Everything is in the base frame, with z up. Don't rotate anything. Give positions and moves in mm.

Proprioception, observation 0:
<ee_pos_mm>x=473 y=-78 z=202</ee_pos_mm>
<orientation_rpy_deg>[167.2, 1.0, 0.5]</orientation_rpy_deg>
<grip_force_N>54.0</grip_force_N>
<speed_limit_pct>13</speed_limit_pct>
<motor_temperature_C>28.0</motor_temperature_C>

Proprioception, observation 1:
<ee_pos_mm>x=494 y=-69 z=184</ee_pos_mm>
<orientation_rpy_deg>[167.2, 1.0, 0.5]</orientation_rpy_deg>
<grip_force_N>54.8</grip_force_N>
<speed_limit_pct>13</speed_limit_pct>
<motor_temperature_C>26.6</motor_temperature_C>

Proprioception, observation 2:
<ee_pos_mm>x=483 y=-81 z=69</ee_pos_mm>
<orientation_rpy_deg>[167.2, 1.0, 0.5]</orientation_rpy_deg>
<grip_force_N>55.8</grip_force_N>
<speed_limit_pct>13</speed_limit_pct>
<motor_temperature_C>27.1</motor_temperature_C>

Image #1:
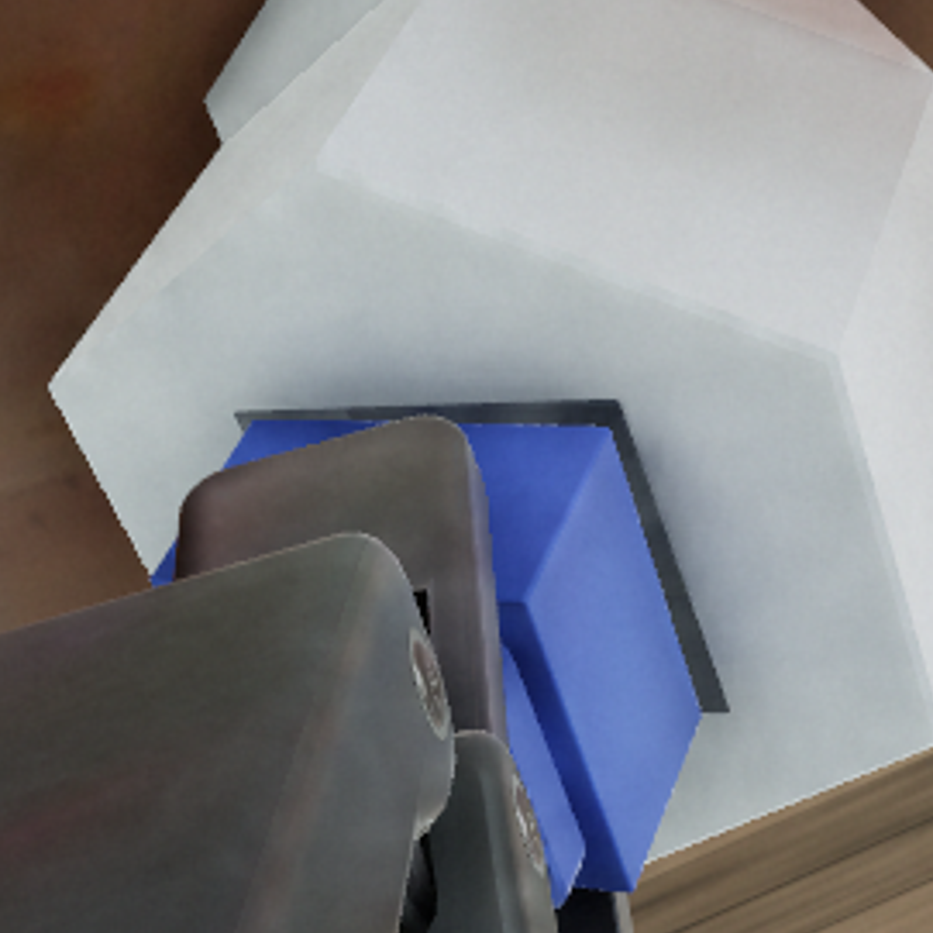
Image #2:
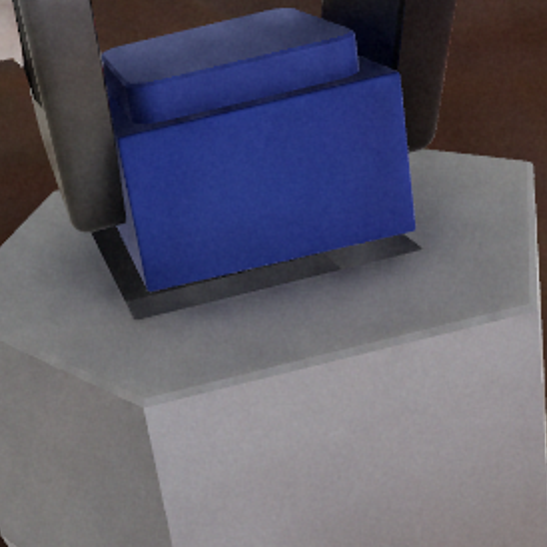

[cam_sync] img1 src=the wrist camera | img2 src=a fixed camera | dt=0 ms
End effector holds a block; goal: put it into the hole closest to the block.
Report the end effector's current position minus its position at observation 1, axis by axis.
x=-11 y=-12 z=-115
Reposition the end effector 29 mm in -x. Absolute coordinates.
x=454 y=-81 z=69
